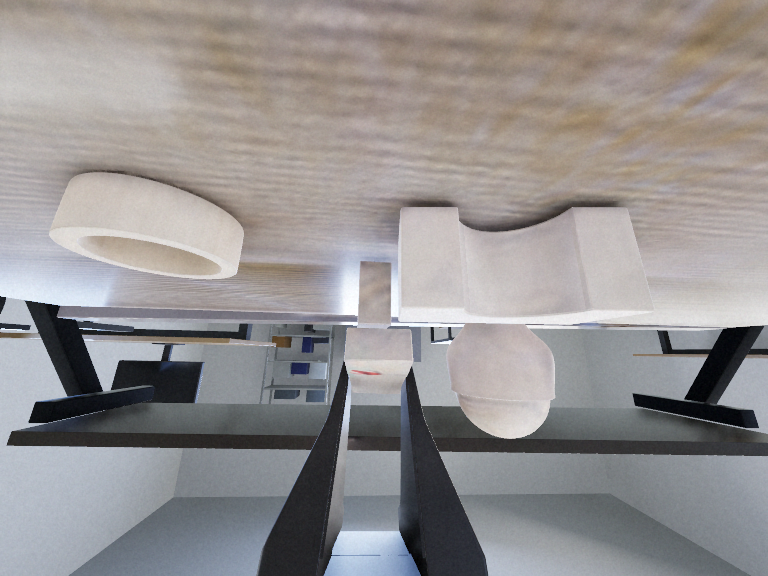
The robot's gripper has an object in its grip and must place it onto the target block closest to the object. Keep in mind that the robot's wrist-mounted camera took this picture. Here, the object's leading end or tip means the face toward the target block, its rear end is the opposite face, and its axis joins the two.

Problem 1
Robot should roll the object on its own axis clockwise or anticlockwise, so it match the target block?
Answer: clockwise
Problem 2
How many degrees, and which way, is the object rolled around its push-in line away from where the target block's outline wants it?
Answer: 4° counterclockwise.
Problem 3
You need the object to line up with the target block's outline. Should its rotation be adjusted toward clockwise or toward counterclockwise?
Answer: It should be adjusted toward clockwise.
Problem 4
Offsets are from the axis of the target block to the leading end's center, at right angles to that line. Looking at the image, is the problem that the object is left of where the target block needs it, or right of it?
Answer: It's right of it.
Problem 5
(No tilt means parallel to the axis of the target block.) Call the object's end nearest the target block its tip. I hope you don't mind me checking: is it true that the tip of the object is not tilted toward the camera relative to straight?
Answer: Yes
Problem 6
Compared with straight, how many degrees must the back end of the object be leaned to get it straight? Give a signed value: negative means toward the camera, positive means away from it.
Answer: +20°
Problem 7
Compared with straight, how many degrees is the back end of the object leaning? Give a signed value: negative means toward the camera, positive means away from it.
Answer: -20°
